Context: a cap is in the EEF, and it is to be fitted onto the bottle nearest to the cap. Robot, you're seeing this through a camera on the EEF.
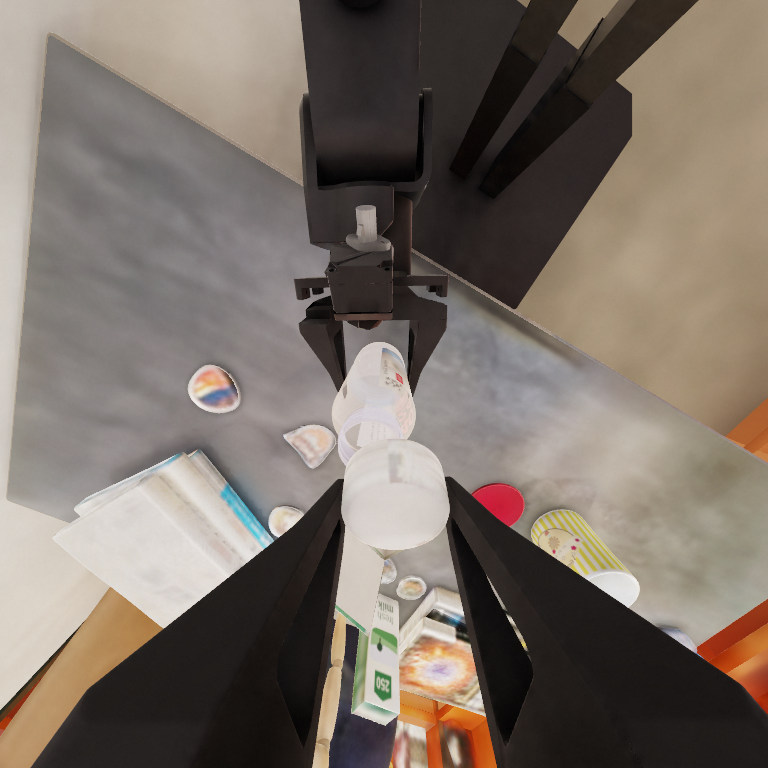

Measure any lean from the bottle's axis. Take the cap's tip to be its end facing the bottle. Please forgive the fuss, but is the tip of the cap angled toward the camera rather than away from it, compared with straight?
Yes
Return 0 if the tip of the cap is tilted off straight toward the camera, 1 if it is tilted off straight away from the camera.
0
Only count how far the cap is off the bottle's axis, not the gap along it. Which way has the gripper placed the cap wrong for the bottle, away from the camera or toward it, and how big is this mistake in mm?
Toward the camera, 4 mm.
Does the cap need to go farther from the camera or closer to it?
Farther from the camera, by 4 mm.
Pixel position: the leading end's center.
[393, 476]
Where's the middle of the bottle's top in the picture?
[370, 449]
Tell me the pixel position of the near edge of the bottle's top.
[370, 419]
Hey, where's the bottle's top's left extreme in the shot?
[337, 447]
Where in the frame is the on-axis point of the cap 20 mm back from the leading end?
[395, 517]
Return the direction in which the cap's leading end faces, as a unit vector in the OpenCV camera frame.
[0.00, -0.42, 0.91]
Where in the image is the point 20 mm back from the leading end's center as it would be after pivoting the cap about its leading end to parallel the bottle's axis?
[395, 512]
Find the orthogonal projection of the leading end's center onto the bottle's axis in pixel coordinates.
[366, 482]
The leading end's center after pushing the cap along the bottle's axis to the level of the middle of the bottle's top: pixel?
[392, 443]
